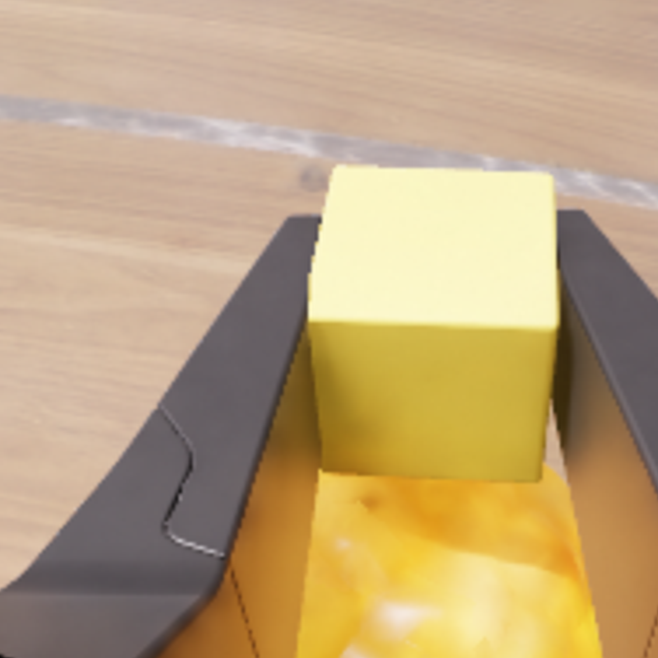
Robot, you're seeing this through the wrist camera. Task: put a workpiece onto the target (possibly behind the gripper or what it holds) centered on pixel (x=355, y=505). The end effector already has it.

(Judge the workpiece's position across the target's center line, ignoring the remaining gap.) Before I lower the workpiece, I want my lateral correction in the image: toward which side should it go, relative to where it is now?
The left.
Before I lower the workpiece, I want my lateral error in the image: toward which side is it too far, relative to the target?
The right.
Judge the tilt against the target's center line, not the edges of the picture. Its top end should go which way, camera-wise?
Away from the camera.
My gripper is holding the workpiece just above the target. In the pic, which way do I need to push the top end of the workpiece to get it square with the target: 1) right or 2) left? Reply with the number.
1
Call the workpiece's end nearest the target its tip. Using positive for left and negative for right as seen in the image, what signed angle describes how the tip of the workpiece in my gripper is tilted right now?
-6°
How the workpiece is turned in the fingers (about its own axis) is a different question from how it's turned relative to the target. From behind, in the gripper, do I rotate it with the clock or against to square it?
against
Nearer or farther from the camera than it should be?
farther
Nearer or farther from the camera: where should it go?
nearer
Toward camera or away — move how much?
8.6 mm toward the camera.
